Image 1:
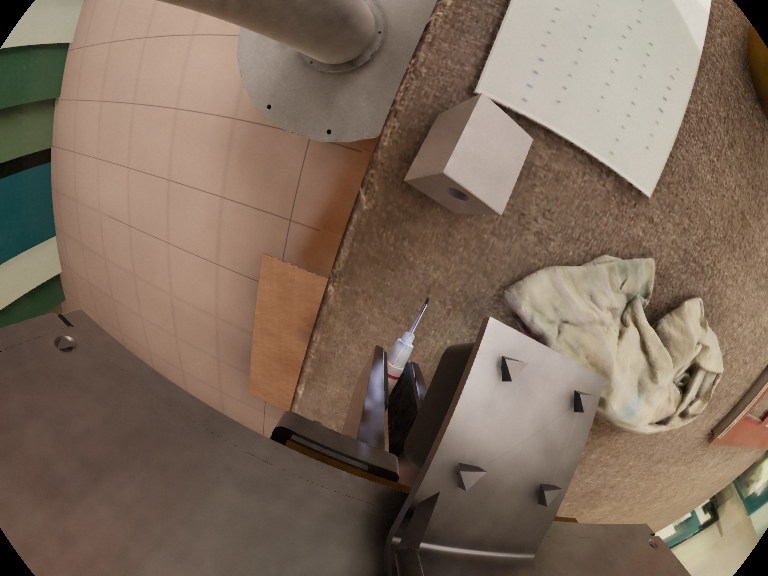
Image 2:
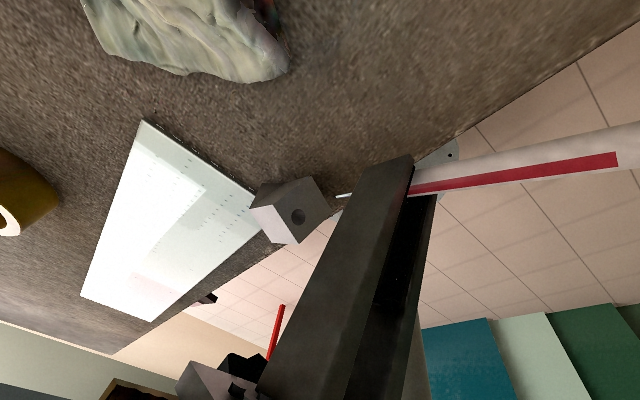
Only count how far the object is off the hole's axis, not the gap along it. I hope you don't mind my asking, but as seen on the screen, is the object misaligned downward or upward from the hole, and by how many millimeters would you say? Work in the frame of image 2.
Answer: Upward, 9.8 mm
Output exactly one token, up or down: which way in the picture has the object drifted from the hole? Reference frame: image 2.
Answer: up
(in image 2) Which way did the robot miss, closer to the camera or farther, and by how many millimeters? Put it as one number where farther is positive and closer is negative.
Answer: -5.1 mm
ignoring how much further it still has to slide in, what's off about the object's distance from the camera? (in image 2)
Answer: it's too close
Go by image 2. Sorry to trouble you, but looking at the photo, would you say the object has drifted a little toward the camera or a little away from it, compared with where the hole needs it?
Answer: toward
